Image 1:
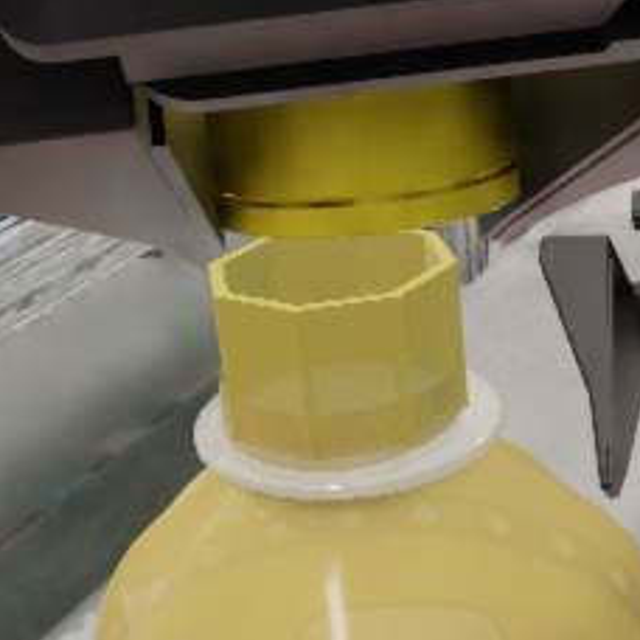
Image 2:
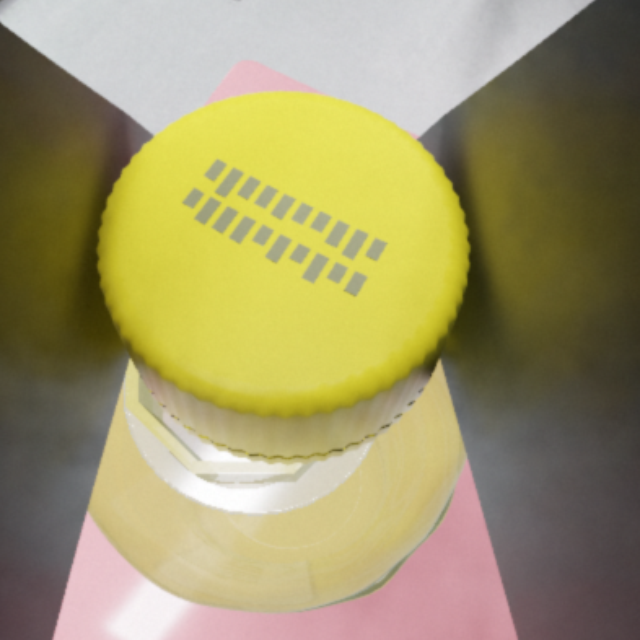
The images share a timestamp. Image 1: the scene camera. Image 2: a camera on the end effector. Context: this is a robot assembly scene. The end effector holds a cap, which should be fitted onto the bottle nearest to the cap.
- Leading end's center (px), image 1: [365, 204]
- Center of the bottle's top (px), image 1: [328, 262]
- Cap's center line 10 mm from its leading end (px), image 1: [356, 109]
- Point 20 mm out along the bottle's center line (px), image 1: [308, 73]
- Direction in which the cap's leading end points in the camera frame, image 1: [0.12, 0.97, 0.22]
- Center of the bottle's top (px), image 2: [240, 362]
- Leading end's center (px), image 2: [285, 317]
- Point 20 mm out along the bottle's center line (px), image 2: [222, 312]
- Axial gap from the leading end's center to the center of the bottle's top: 4.5 mm
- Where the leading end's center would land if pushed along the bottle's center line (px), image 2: [286, 328]
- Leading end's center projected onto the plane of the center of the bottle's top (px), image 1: [369, 244]
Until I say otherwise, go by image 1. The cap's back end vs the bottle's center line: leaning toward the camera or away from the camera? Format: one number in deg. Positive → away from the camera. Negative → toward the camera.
6
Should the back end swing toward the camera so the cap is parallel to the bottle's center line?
Yes
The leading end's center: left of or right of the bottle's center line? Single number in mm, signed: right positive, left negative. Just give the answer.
4.4
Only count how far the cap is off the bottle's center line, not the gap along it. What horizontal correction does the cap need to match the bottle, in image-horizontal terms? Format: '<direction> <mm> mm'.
left 4.4 mm
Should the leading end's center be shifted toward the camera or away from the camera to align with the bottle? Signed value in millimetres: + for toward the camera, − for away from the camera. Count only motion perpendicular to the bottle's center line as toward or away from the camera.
4.5
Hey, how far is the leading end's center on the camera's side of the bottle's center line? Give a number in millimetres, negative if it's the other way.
-4.5
